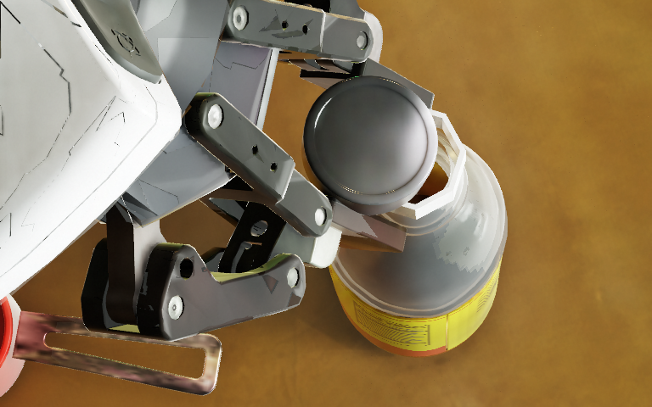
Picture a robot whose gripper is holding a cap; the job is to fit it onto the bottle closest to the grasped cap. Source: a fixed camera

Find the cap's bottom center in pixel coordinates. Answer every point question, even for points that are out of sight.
[365, 152]
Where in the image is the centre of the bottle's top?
[409, 155]
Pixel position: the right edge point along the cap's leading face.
[431, 153]
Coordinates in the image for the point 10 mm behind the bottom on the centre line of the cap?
[369, 144]
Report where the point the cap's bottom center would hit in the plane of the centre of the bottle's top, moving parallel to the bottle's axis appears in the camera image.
[366, 157]
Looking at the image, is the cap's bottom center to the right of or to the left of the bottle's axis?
left
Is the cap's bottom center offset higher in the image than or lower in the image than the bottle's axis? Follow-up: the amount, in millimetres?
0 mm
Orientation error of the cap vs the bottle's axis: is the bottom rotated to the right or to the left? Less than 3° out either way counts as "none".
left
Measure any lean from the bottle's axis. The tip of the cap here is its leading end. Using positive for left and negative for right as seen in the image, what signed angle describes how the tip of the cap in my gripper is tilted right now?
7°
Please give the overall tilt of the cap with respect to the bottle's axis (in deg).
7
